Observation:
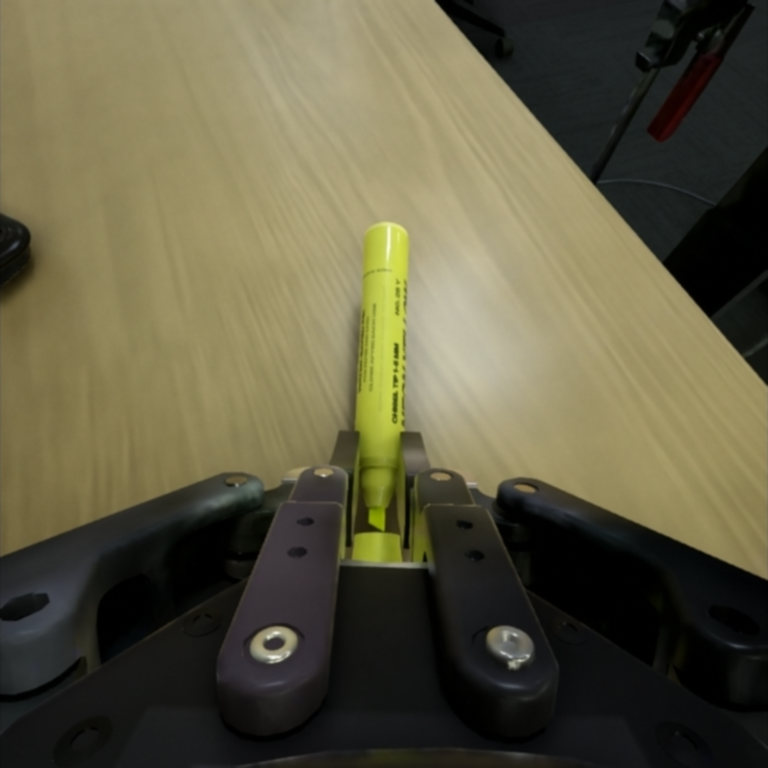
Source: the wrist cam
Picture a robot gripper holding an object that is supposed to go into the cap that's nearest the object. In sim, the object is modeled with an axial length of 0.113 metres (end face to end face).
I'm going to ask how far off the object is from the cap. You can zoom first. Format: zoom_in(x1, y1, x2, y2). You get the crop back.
zoom_in(310, 440, 430, 560)
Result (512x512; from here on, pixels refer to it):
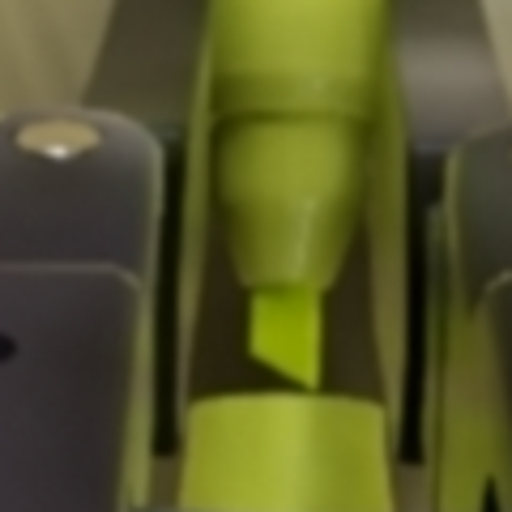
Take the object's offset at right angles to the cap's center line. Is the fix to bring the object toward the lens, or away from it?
Away from the lens, 4.5 mm.
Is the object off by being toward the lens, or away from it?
Toward the lens, 4.5 mm.
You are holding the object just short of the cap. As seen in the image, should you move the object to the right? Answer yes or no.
No
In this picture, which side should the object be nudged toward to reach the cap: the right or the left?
It should be nudged toward the left.
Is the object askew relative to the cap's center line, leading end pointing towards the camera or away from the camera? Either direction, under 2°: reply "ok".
away
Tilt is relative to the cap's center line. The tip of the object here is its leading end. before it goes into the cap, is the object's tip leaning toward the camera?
no
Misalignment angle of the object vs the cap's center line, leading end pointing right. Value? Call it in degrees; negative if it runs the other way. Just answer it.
-1
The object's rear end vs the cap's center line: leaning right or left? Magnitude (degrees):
1° right
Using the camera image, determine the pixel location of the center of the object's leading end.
(295, 389)
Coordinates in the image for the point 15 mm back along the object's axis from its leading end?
(302, 185)
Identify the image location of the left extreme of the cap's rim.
(200, 409)
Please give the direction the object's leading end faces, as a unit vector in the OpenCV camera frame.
[-0.03, 0.94, -0.33]
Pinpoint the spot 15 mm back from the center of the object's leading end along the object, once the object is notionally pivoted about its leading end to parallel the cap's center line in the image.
(298, 189)
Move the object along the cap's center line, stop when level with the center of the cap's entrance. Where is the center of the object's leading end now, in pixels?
(295, 401)
